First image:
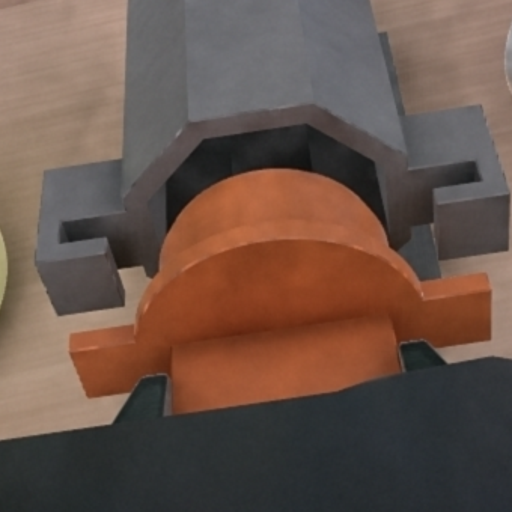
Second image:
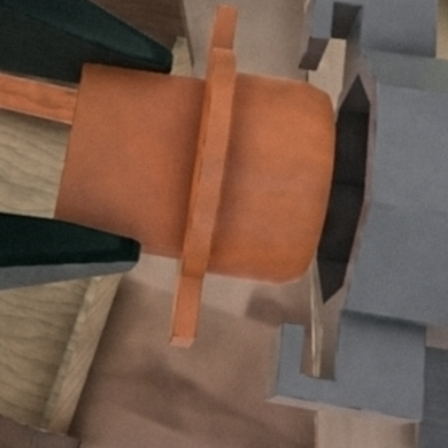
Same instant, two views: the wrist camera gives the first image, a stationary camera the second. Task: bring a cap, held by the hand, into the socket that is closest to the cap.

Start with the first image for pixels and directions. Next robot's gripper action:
Tilt the cap's rear end 2 deg away from the camera, pivoting on its leading end. Shift the cap 2 mm towards the camera. Then guide it straight in.
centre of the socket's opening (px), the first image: [271, 219]
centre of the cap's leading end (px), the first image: [272, 249]
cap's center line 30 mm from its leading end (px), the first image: [287, 386]
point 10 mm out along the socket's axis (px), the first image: [276, 261]
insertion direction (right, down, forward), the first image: [-0.07, -0.71, 0.70]
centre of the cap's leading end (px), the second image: [310, 186]
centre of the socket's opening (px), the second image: [340, 189]
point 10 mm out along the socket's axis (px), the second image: [285, 181]
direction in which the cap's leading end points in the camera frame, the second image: [0.98, 0.15, -0.09]
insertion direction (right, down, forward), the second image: [0.98, 0.14, -0.13]
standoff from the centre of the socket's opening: 5 mm
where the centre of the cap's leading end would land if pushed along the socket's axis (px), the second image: [338, 190]
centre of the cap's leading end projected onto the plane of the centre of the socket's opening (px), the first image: [270, 227]
